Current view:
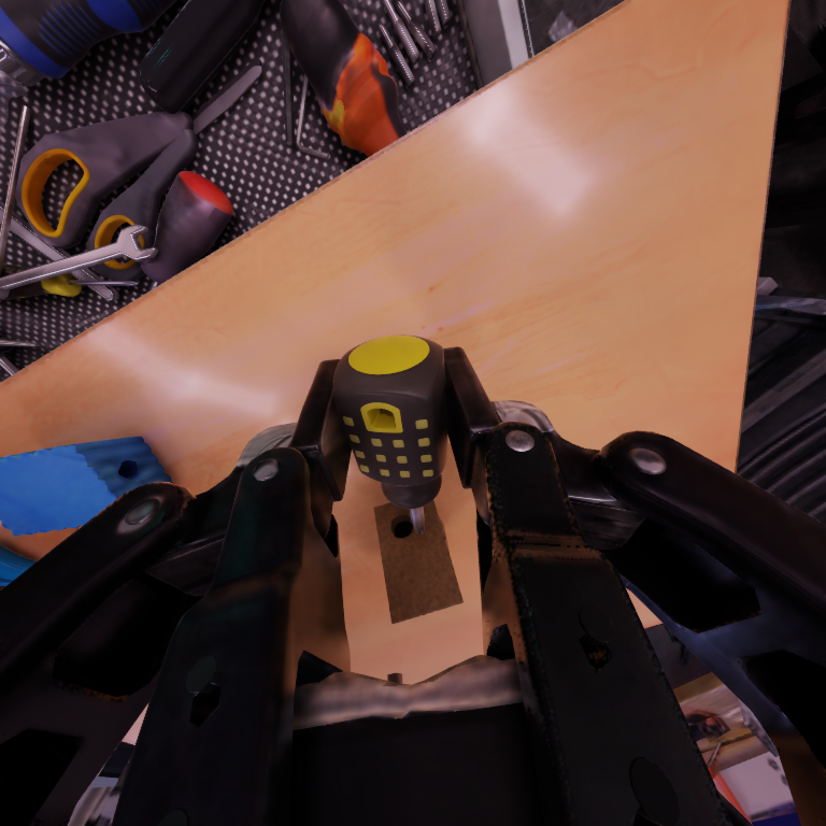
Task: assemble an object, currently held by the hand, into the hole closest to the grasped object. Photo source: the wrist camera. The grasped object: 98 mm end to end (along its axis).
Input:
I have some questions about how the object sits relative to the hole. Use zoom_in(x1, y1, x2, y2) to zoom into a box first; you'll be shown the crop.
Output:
zoom_in(360, 470, 470, 580)
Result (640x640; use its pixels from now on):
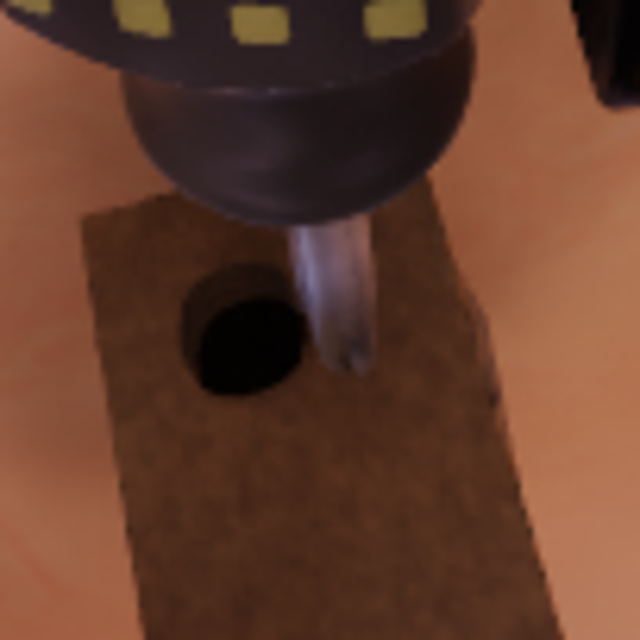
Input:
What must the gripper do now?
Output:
Swing the object's rear end 14° toward the bottom of the picture, pivoting on its leading end. Move the object 11 mm to the left and 5 mm toward the top of the picture. Then guide it straight in.
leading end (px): (353, 362)
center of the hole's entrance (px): (242, 328)
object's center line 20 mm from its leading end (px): (331, 233)
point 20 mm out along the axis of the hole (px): (214, 266)
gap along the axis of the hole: 10 mm
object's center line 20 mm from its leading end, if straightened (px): (337, 299)
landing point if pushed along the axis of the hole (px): (360, 390)
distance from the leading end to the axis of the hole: 12 mm
